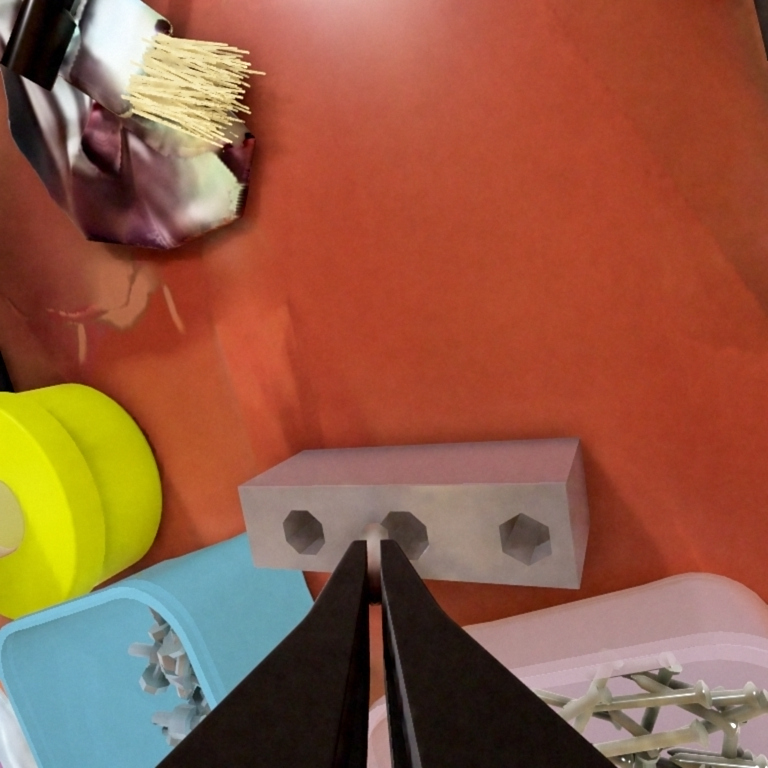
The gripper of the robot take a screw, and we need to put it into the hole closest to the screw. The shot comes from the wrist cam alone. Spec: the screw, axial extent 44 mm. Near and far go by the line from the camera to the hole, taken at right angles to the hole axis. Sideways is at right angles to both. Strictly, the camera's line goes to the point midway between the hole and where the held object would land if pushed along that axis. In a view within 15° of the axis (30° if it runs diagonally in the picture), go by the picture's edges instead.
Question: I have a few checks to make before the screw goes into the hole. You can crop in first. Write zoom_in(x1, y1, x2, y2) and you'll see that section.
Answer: zoom_in(240, 440, 460, 660)
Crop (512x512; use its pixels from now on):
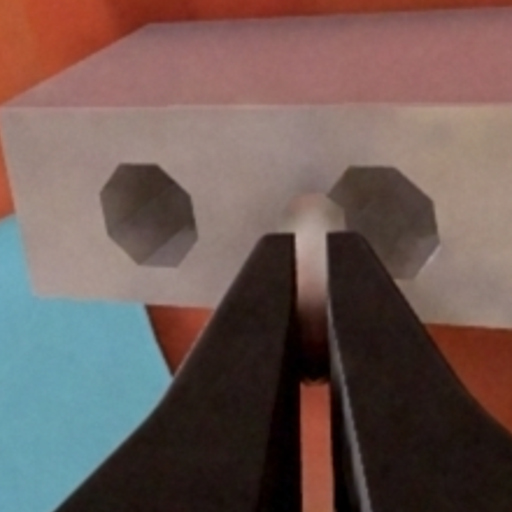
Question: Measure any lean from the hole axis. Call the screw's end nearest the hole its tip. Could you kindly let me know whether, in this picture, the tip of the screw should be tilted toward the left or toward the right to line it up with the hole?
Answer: The tip should be tilted toward the right.
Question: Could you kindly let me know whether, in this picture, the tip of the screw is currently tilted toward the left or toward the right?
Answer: The tip is tilted toward the left.
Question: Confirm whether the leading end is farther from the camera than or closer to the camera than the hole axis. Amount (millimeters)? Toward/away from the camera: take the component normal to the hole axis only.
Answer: 4.8 mm farther
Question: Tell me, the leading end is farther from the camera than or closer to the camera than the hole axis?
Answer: farther
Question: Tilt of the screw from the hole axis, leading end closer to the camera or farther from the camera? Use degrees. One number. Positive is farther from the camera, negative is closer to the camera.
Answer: 26
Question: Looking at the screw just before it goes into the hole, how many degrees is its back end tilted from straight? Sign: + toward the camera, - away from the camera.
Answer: +26°
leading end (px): [312, 225]
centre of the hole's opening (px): [381, 223]
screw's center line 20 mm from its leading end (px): [312, 280]
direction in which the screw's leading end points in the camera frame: [-0.02, 0.02, 1.00]
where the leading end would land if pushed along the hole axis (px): [322, 214]
